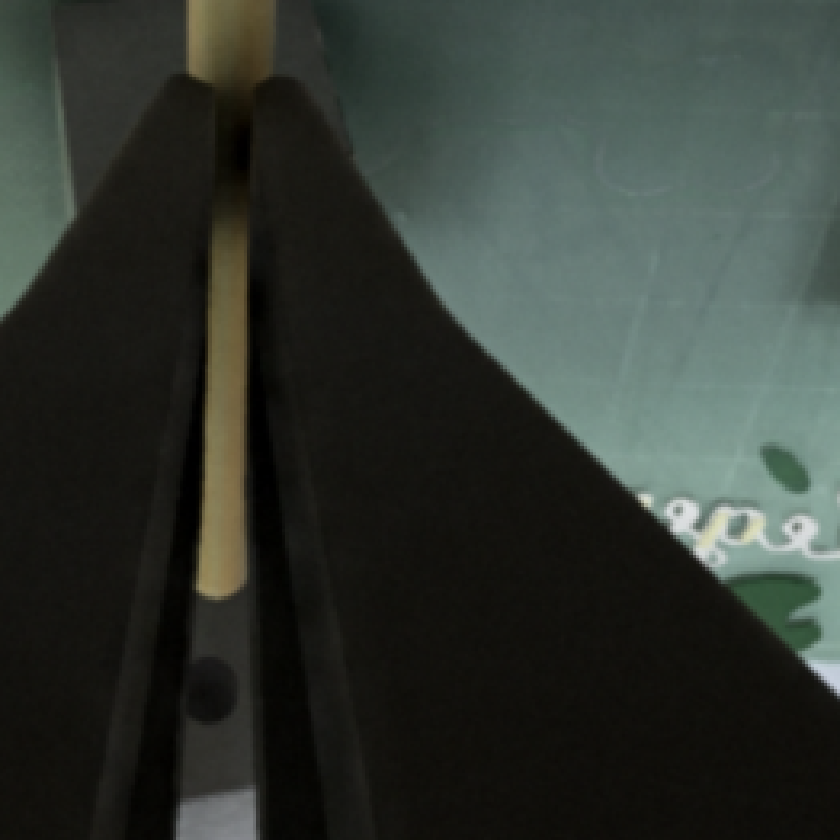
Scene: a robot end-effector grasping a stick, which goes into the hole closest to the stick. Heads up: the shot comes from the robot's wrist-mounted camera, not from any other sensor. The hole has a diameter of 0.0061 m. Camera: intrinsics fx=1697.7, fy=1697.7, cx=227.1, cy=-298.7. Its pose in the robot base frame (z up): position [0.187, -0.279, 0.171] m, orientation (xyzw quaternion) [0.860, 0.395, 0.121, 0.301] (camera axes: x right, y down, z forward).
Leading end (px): (217, 569)
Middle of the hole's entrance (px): (208, 689)
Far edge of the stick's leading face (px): (217, 538)
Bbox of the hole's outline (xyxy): [177, 656, 240, 724]
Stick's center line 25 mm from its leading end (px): (221, 415)
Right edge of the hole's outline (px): (240, 690)
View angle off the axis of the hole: 22°
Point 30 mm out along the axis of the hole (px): (210, 542)
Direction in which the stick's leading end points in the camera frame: [-0.02, 0.79, 0.61]
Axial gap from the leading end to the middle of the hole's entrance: 29 mm
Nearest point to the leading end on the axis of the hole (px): (210, 547)
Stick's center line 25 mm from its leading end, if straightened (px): (219, 418)

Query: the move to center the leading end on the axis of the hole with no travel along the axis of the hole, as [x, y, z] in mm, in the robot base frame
[-0.4, -0.5, -1.9]

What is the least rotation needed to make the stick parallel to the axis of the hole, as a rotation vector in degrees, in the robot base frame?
[0, 0, 0]

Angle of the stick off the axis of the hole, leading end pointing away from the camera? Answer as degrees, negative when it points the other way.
0

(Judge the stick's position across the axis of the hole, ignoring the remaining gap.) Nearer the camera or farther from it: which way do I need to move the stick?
Farther from it.

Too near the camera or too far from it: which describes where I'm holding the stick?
Too near the camera.

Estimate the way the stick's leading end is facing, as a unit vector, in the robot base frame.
[0.74, -0.67, 0.01]
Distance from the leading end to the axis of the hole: 2 mm
